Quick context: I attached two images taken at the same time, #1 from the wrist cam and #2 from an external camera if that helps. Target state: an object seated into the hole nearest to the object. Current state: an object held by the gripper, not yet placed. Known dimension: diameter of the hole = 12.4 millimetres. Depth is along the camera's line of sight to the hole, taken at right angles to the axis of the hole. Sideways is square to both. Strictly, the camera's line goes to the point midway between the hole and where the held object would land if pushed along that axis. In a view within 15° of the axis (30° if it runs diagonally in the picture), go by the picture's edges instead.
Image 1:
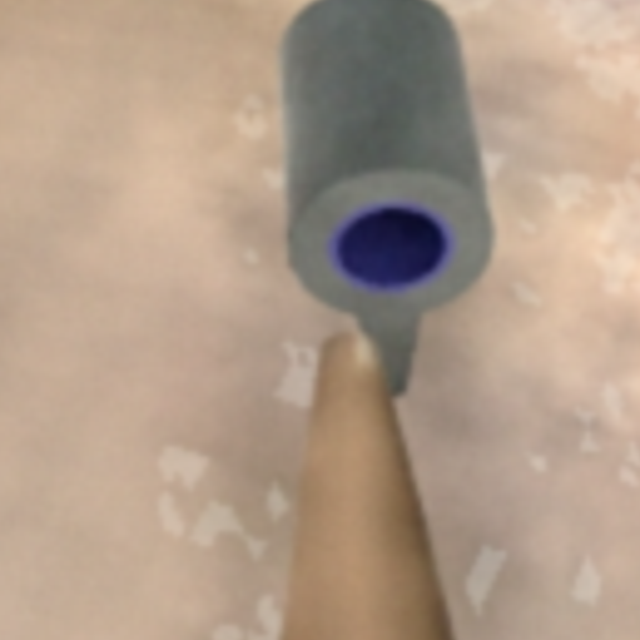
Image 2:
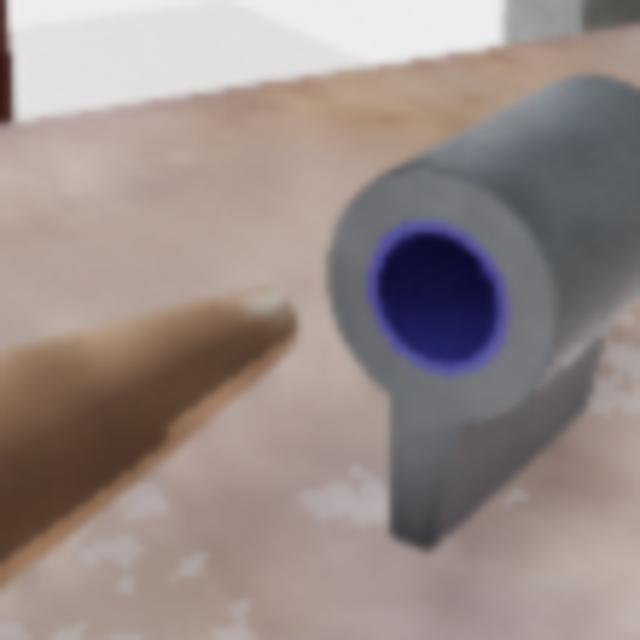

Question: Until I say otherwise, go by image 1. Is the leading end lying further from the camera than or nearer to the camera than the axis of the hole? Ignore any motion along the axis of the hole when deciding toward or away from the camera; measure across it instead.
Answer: Nearer
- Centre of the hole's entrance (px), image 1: [391, 248]
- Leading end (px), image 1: [348, 344]
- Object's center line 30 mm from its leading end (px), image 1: [362, 573]
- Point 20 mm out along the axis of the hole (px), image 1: [406, 378]
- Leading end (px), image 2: [274, 317]
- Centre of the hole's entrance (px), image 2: [436, 298]
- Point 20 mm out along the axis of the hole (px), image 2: [314, 381]
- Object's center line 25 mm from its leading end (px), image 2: [72, 422]
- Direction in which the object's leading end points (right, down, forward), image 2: [0.72, -0.24, 0.65]
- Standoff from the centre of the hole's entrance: 17.2 mm
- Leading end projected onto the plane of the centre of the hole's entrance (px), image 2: [382, 252]
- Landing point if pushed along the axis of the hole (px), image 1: [339, 233]

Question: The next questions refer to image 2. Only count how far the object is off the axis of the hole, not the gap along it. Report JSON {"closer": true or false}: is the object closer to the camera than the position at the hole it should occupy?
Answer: {"closer": false}

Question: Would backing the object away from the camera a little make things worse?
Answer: Yes
